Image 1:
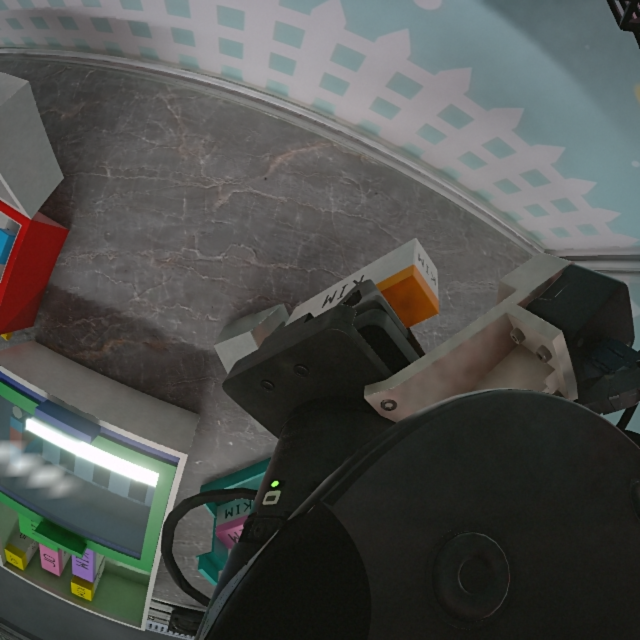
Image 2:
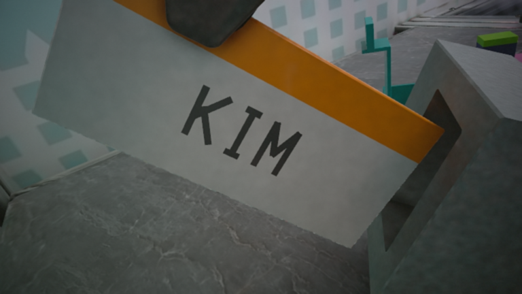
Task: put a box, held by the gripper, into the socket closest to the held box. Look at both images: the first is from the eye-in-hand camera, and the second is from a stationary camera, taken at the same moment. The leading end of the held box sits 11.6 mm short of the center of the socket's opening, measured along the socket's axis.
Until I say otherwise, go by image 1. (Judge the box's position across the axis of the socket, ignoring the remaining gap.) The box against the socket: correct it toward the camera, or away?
toward the camera
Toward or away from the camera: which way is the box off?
Away from the camera
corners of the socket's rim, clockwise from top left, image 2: (437, 87), (462, 131), (385, 253), (379, 197)
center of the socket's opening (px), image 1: (283, 348)
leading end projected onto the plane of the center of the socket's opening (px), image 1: (283, 344)
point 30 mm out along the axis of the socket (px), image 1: (316, 336)
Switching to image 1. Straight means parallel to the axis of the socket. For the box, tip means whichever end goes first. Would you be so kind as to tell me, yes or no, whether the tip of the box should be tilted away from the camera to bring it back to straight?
No
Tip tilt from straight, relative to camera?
21° away from the camera.
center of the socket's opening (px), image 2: (410, 172)
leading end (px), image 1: (295, 340)
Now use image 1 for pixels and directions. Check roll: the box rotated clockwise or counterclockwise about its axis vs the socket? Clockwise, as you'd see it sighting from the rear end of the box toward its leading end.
counterclockwise
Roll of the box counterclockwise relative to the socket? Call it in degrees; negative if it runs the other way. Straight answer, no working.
15
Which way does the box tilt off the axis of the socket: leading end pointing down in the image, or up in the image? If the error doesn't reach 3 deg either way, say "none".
down
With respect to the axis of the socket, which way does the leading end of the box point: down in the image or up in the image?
down
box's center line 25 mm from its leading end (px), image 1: (318, 328)
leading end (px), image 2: (378, 175)
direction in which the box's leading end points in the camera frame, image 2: [0.88, 0.42, 0.23]
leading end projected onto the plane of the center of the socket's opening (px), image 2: (407, 183)
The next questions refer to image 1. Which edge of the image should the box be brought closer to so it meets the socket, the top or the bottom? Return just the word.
bottom
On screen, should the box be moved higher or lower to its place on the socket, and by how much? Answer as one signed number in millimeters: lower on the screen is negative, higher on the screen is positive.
-3 mm
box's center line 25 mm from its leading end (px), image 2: (327, 149)
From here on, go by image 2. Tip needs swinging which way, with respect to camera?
Toward the camera.
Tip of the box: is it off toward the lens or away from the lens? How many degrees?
Away from the lens, 19°
